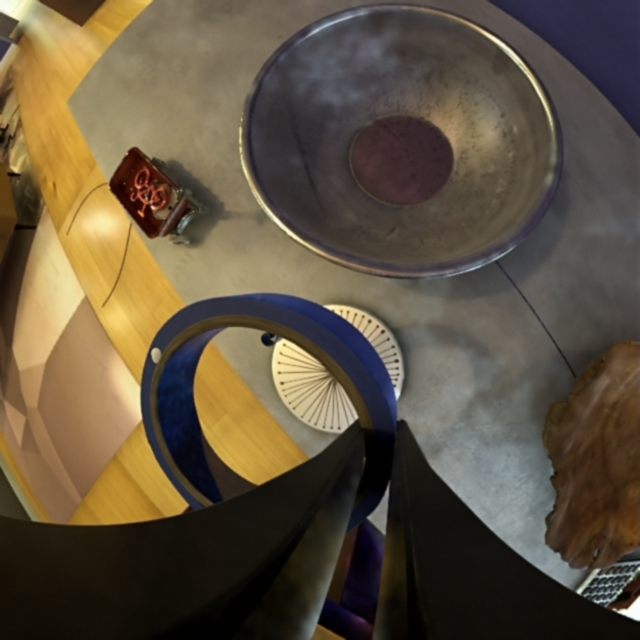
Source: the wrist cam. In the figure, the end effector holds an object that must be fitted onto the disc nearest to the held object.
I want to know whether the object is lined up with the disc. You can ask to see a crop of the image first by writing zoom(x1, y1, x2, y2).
zoom(120, 210, 500, 590)
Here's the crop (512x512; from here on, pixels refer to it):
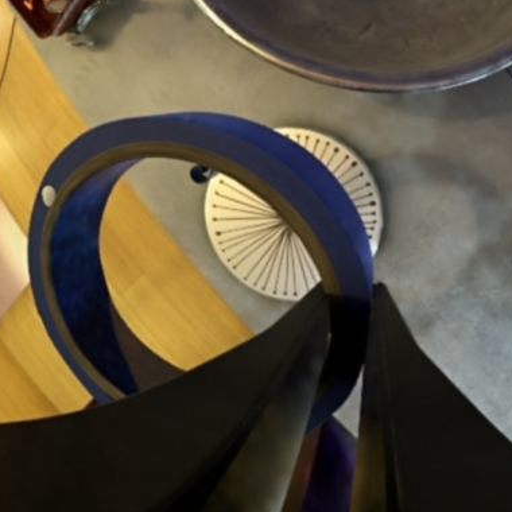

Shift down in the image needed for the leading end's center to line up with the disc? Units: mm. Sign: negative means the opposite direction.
+13.5

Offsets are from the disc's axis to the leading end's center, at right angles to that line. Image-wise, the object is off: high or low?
High

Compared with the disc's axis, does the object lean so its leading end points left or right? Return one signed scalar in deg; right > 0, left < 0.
0

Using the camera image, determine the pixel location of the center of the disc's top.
[289, 218]

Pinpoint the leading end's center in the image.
[205, 277]

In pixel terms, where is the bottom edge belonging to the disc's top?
[288, 302]

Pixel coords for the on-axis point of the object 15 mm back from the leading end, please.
[183, 299]

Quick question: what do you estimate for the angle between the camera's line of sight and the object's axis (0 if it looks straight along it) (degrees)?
33

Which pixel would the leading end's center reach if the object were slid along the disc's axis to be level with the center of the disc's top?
[290, 195]

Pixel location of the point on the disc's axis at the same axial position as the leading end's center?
[205, 317]
